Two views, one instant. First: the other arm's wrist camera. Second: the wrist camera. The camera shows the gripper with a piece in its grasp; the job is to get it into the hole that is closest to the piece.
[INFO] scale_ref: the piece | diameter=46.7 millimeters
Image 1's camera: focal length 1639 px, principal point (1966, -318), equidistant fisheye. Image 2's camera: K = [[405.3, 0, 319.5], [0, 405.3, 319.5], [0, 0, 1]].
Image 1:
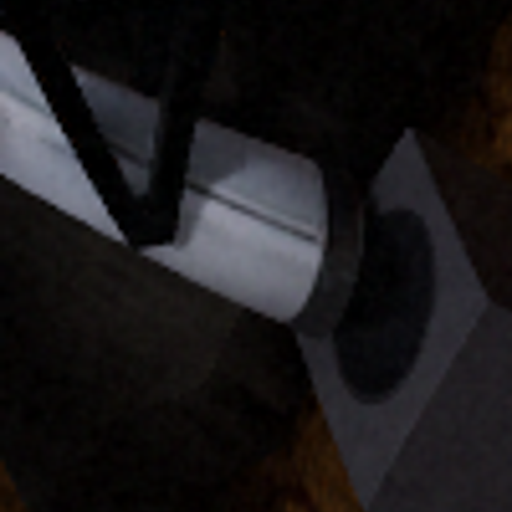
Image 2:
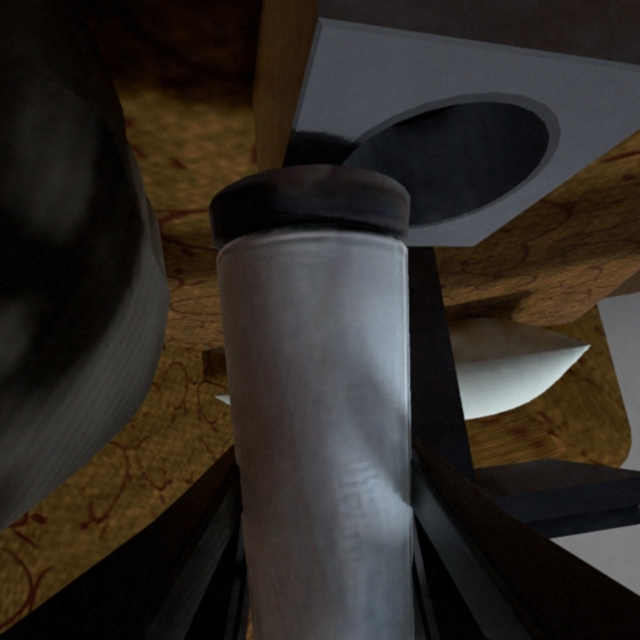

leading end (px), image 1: (327, 253)
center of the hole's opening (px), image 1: (383, 304)
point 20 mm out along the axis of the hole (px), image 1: (324, 276)
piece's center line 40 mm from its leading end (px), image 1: (207, 202)
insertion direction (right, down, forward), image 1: [0.10, 0.57, 0.81]
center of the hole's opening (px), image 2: (433, 179)
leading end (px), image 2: (310, 214)
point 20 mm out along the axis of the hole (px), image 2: (448, 257)
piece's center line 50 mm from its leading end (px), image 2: (323, 430)
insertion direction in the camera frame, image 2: [-0.10, -0.97, 0.23]
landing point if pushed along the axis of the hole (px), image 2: (308, 195)
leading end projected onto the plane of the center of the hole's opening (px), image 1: (341, 260)
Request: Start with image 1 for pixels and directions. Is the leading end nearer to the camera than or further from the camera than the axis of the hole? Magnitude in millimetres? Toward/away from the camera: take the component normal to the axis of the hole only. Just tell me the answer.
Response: further, 30 mm
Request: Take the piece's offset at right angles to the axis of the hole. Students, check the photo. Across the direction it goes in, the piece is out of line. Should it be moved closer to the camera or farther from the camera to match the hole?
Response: Closer
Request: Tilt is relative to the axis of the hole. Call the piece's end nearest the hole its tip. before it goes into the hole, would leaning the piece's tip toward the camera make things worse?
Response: yes
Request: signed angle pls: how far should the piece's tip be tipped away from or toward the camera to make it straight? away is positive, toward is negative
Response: +3.5°
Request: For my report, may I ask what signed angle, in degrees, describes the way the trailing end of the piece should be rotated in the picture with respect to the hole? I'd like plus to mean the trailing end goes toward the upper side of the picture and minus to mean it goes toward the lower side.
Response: +4.3°
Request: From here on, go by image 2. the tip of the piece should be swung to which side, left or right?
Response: left
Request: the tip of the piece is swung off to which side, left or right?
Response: right
